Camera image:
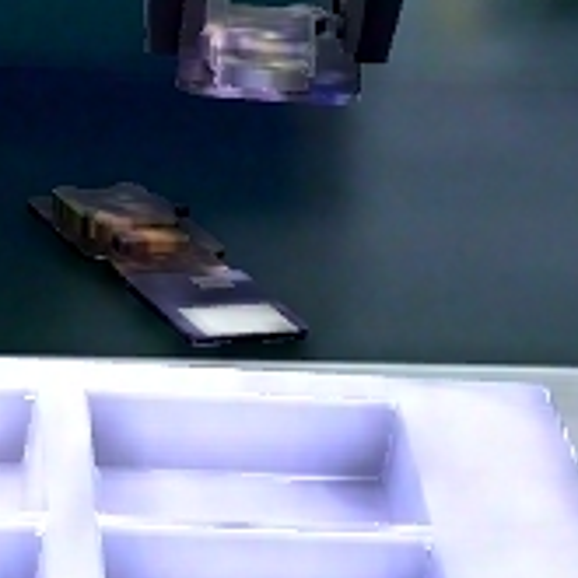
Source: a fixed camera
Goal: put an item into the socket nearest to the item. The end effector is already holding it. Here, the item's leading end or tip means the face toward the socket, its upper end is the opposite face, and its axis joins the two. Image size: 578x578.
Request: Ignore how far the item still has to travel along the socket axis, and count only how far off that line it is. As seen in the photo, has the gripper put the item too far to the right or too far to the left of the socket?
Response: It has put it too far to the left.
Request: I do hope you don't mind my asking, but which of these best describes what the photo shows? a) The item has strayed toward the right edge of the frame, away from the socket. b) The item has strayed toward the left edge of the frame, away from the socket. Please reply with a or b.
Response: b
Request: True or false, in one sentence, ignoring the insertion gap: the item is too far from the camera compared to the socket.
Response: True, it is too far from the camera.
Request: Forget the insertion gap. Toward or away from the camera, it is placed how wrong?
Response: Too far away from the camera
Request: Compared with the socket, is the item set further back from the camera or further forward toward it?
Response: Further back
